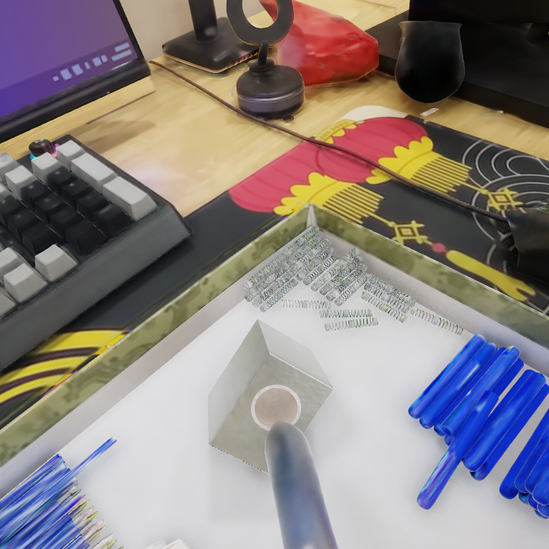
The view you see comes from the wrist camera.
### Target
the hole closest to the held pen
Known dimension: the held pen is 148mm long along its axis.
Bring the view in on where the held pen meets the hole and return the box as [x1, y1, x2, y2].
[140, 339, 350, 549]
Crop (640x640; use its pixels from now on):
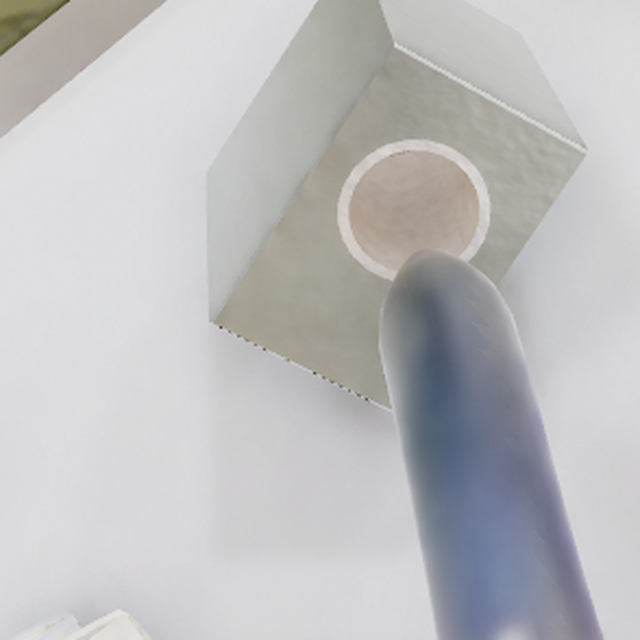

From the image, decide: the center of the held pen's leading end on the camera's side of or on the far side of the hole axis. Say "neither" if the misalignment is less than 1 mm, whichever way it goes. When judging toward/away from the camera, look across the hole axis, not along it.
camera's side

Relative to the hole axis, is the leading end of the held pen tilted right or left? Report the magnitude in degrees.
1° right

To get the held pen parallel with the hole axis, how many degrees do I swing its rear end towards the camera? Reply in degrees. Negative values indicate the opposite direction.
-1

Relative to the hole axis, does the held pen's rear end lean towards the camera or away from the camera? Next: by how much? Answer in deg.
1° towards

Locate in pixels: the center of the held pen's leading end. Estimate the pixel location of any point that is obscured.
(430, 274)

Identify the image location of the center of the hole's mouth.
(414, 212)

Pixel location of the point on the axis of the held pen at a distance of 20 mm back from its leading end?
(459, 389)

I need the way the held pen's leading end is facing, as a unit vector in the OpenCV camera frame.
[-0.12, -0.21, 0.97]

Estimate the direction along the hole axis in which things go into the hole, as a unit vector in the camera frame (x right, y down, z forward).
[-0.14, -0.22, 0.97]

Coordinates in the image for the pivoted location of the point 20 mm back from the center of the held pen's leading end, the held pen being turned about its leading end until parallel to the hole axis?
(465, 391)

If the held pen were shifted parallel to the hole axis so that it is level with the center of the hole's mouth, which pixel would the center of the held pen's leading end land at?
(401, 174)
